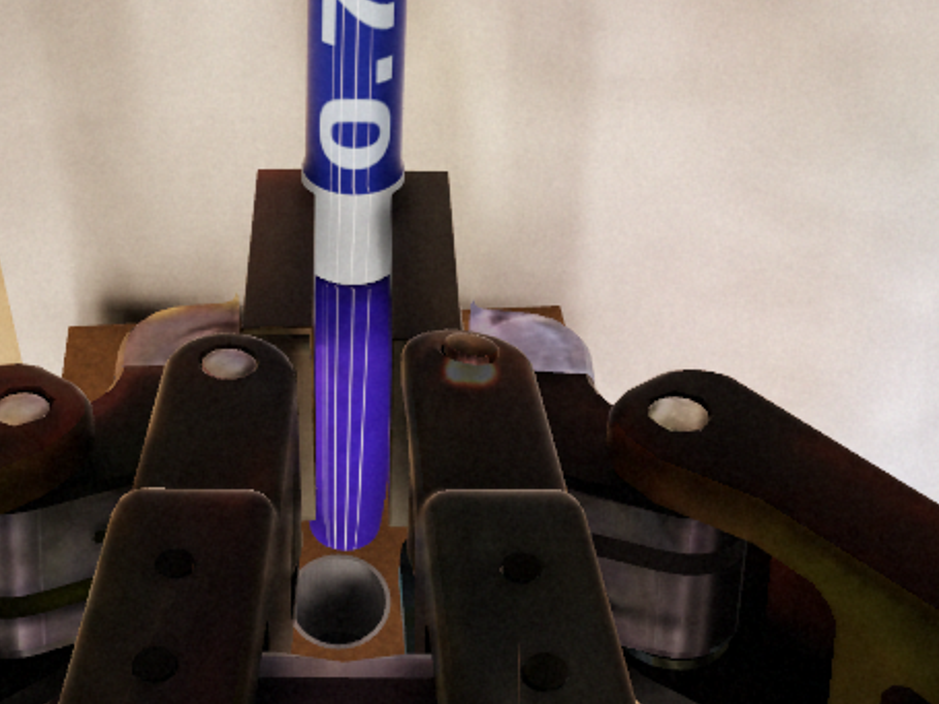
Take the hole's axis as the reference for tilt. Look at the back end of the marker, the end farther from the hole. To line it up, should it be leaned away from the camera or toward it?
Toward it

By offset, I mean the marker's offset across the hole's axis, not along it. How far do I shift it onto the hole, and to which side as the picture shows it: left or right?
0.8 mm to the left

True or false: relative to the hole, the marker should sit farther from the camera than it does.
False
